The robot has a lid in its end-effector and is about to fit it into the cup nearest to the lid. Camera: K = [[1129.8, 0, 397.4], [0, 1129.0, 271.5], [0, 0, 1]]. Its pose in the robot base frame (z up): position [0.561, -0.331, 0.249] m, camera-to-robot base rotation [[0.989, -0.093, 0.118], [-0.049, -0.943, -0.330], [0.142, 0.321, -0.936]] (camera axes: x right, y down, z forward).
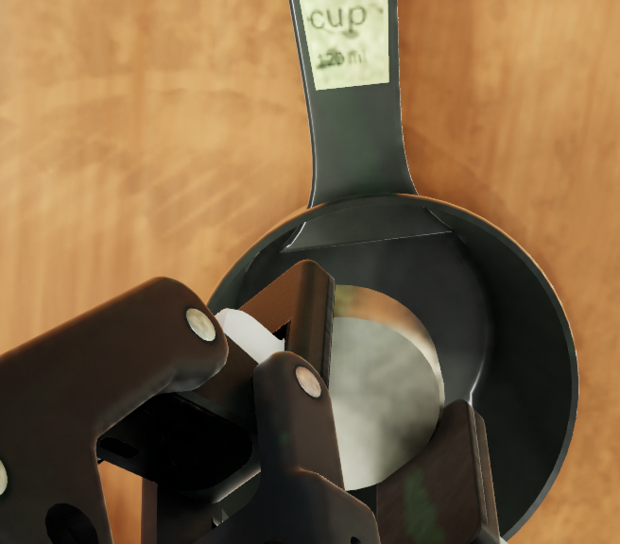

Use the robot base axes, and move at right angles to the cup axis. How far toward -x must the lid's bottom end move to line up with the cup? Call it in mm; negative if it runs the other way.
-11

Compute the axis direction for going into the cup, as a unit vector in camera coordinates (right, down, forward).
[-0.14, -0.32, 0.94]

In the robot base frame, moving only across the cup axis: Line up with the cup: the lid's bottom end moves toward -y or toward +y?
-y

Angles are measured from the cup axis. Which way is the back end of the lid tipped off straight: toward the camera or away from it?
The back end is tipped away from the camera.

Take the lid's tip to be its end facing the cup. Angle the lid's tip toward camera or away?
away

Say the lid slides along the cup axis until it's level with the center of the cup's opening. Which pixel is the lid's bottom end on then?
(328, 339)

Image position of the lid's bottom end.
(336, 377)

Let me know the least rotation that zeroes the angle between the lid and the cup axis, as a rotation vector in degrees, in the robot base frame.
[-6, 4, 0]

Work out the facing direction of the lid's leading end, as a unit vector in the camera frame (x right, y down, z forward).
[-0.08, -0.43, 0.90]

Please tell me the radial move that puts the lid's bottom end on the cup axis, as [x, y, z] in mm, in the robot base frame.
[10.8, -16.0, 0.0]

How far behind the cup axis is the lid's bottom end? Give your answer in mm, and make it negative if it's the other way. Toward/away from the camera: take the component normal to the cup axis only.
-18

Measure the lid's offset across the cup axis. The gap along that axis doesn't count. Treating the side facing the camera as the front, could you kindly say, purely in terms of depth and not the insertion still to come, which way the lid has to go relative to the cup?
Toward the back

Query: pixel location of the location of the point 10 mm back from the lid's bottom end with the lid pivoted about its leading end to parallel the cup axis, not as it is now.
(341, 400)

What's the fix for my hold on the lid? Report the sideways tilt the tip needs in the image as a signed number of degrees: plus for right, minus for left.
-5°

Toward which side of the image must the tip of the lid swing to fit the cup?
Left

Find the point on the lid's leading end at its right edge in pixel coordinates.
(437, 354)
